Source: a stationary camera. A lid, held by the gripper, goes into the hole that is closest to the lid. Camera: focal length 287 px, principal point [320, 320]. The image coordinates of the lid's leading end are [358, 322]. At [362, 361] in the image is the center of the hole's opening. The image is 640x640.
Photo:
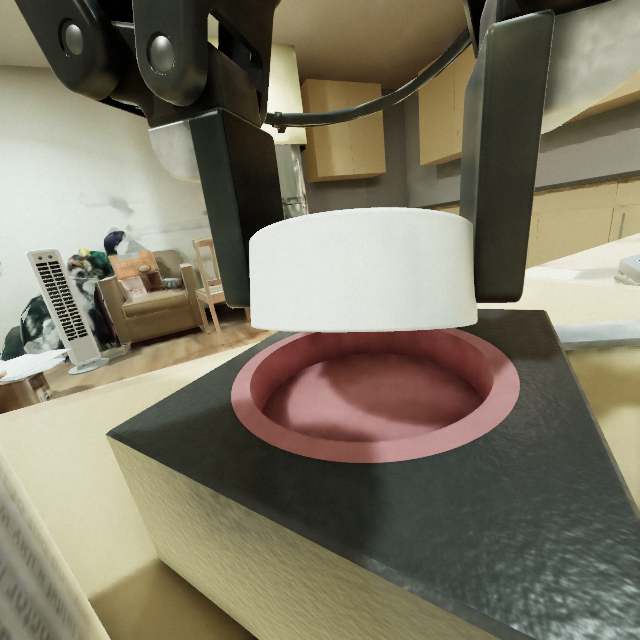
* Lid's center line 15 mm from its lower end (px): [356, 251]
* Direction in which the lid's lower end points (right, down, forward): [0.03, 1.00, 0.05]
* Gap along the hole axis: 9 mm
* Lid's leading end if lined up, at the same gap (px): [359, 321]
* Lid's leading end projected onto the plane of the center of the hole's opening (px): [362, 362]
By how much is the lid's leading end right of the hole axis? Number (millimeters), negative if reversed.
0
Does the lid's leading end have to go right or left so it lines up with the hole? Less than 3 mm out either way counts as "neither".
neither
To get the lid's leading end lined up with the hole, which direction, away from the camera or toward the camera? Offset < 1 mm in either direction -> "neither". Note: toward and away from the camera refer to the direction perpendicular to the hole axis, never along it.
neither
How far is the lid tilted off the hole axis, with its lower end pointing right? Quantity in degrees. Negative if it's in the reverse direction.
-4
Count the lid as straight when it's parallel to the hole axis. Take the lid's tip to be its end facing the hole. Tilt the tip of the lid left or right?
Right
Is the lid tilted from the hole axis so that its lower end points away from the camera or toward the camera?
Toward
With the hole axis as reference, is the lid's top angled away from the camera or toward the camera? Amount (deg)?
Away, 16 degrees
